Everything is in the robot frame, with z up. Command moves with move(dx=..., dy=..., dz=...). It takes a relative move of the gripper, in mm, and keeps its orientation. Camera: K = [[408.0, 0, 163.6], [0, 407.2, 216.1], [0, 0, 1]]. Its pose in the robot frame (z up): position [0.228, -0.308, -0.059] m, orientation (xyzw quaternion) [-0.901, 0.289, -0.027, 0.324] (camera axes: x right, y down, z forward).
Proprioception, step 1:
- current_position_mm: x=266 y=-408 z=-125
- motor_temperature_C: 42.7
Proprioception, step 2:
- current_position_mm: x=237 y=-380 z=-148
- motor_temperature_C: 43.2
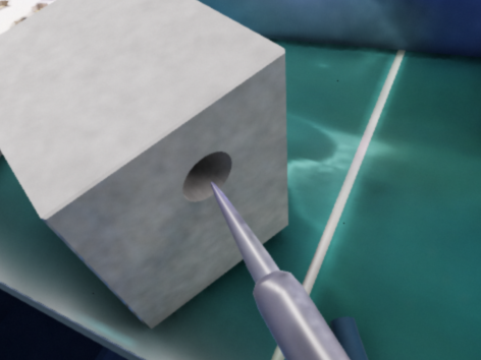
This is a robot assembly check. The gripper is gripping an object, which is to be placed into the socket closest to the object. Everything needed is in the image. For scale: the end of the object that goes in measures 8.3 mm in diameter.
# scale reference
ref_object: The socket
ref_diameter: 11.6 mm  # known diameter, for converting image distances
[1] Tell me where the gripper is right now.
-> x=237 y=-380 z=-148
